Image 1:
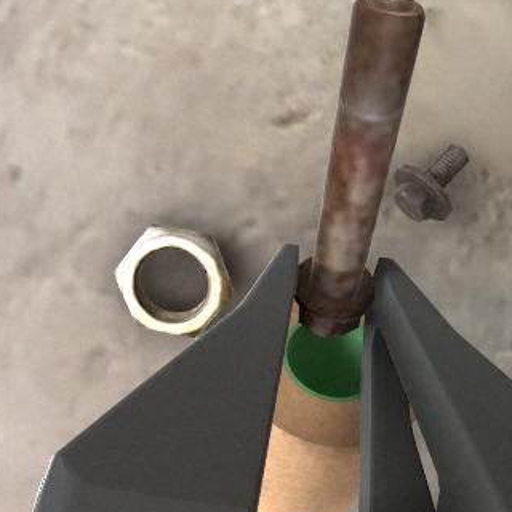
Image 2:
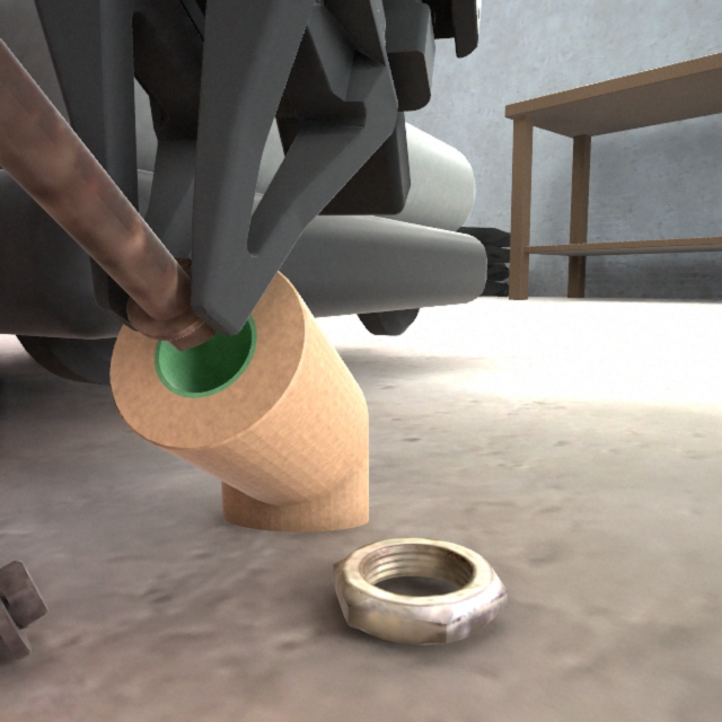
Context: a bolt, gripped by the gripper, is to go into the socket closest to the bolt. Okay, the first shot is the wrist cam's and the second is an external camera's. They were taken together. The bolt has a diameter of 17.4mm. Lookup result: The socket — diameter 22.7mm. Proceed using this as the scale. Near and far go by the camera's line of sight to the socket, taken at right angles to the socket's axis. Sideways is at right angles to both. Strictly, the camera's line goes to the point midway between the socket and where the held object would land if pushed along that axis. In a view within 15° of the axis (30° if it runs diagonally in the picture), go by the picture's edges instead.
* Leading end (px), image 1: (328, 314)
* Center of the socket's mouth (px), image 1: (334, 355)
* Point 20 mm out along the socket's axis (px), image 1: (353, 302)
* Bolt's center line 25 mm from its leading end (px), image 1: (345, 230)
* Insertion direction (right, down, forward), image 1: [-0.17, 0.63, 0.76]
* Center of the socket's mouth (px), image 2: (204, 345)
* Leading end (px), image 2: (191, 320)
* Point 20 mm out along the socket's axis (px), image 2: (158, 303)
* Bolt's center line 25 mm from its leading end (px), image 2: (129, 251)
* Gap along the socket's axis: 14 mm
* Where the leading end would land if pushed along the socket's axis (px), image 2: (221, 349)
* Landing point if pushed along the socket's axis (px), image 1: (316, 350)
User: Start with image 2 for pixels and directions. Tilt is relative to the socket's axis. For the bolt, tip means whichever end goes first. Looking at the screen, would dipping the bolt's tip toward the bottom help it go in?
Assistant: No
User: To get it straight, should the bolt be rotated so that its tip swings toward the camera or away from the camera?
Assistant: Toward the camera
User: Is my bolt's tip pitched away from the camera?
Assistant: Yes.
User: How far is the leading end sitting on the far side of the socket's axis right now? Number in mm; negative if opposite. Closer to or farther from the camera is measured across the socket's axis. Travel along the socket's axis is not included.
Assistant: -4
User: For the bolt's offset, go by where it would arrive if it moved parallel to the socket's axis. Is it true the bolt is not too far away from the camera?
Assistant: Yes
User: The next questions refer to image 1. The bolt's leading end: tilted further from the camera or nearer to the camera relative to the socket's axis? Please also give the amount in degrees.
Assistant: Further, 1°
